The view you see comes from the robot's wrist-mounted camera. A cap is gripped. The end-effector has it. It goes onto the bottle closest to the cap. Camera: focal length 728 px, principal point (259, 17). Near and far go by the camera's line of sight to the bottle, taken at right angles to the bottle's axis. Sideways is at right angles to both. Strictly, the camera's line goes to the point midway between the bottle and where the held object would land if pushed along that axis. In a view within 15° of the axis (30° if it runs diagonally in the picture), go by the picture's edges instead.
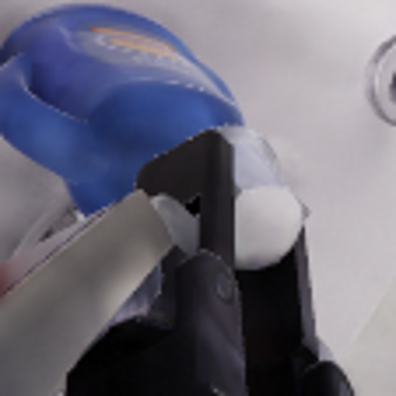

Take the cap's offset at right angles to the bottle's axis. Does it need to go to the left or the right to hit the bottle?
left
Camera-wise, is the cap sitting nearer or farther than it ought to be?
nearer
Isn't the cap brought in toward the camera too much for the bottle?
Yes
